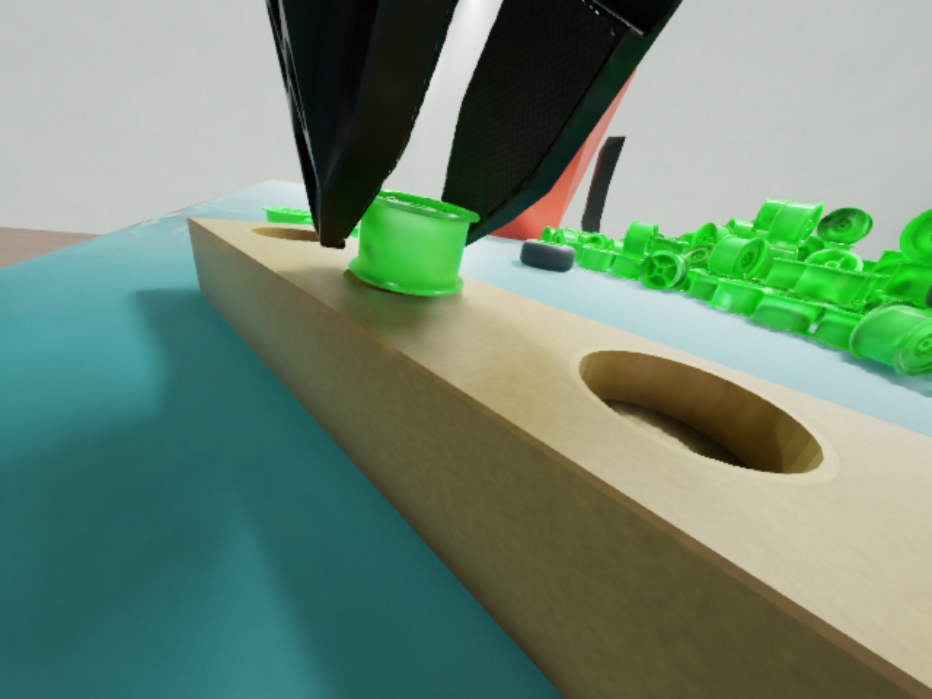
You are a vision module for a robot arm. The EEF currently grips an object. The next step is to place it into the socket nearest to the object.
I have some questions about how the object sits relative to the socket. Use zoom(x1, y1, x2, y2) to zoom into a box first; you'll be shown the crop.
zoom(320, 140, 530, 350)
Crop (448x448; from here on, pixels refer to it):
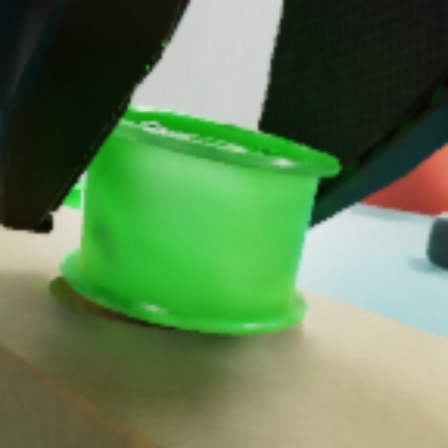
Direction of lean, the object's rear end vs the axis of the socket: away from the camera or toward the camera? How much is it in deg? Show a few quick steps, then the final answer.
If it were straight, the object would be seen about 77° from end-on
It's seen about 73° from end-on
Its rear end leans 77 - 73 = 4° toward the camera, so its leading end points away from the camera
So: Toward, 4 deg
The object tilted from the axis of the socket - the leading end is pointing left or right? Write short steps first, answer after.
Leading end at (188, 288)
10 mm back along its center line: (201, 194)
If it were straight, that would be at (195, 192)
The difference has a component of 6.0 px right
At about 9.93 px/mm, that's 6.0 / 9.93 = 0.6 mm
Its rear end leans asin(0.6 / 10) = 3° that way, so its leading end points left
So: Left
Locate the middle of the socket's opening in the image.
(178, 296)
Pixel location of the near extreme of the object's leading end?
(185, 330)
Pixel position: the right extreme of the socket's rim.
(298, 310)
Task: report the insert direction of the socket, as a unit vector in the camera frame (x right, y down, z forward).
[-0.15, 0.90, 0.41]
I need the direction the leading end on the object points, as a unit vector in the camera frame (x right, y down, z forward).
[-0.22, 0.86, 0.46]
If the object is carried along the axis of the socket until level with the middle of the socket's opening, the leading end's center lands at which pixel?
(187, 301)
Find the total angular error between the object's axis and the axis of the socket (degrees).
6 deg
